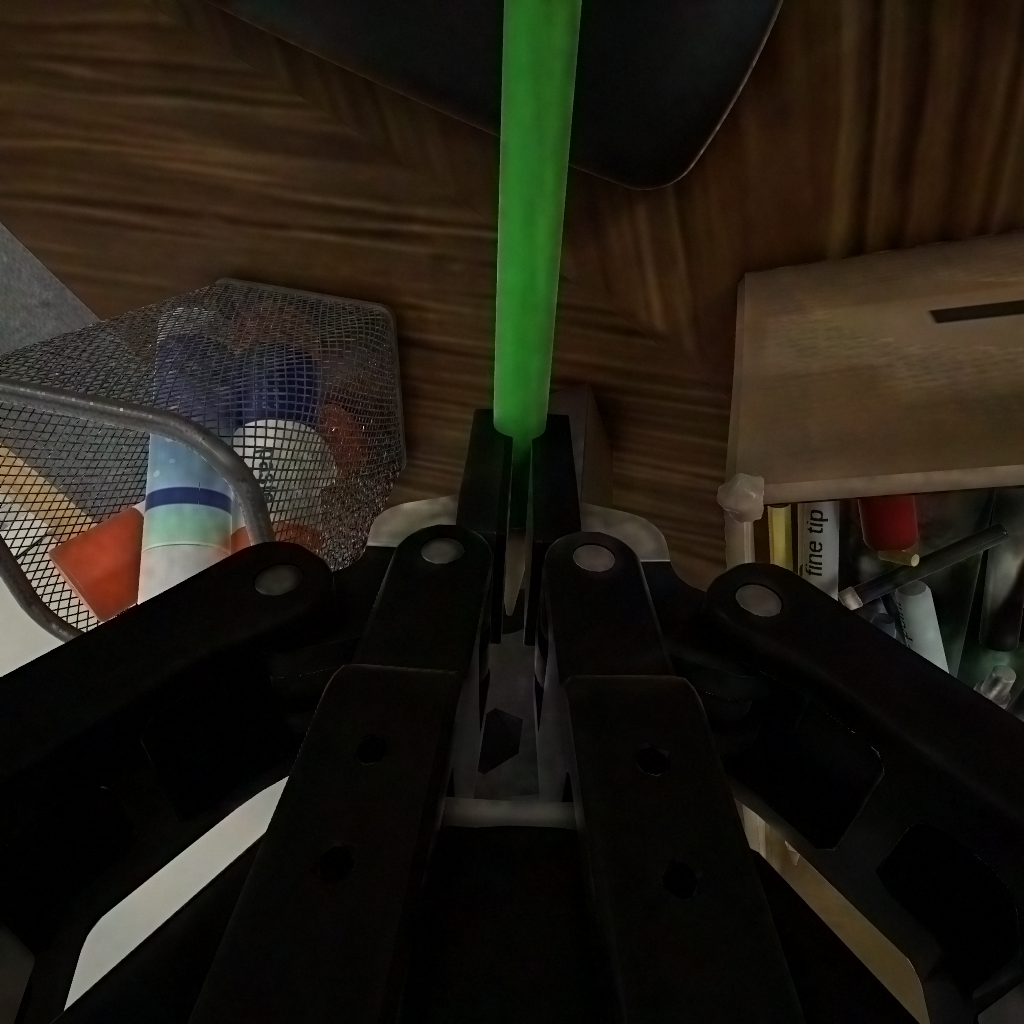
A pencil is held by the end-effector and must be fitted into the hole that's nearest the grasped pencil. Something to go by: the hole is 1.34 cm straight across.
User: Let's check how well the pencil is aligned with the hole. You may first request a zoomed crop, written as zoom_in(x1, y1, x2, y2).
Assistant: zoom_in(400, 470, 600, 670)
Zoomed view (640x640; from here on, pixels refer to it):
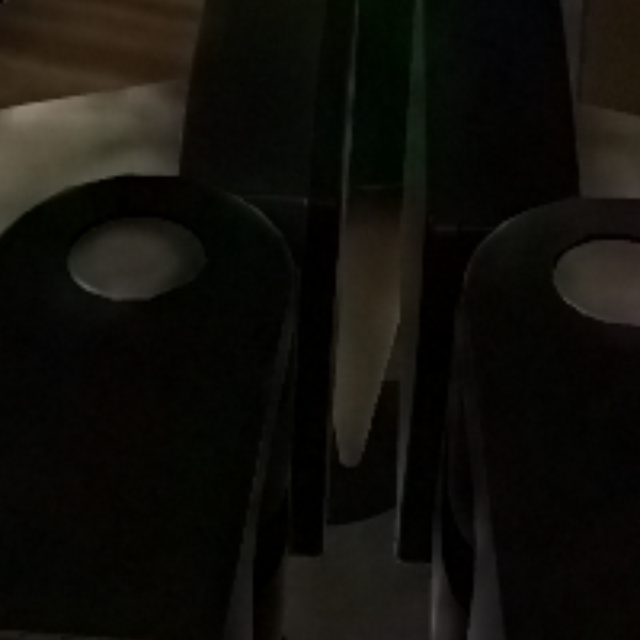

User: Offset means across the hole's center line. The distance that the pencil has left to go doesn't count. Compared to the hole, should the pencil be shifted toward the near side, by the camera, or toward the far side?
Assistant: Toward the far side, 3.9 mm.

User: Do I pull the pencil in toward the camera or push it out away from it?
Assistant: Push it out away from the camera, 3.9 mm.

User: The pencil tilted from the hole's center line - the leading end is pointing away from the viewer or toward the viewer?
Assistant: Away

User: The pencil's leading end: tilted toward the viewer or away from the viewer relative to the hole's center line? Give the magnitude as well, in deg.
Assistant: Away, 8°
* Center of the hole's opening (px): x=360, y=450
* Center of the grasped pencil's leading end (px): x=350, y=460
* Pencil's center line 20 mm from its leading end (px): x=363, y=214
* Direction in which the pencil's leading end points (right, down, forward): [-0.04, 0.82, 0.57]
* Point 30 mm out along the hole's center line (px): x=183, y=102
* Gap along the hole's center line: 2.9 mm
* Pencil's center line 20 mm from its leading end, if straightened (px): x=231, y=229
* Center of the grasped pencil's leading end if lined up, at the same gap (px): x=345, y=420
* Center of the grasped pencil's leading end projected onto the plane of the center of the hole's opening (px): x=365, y=490
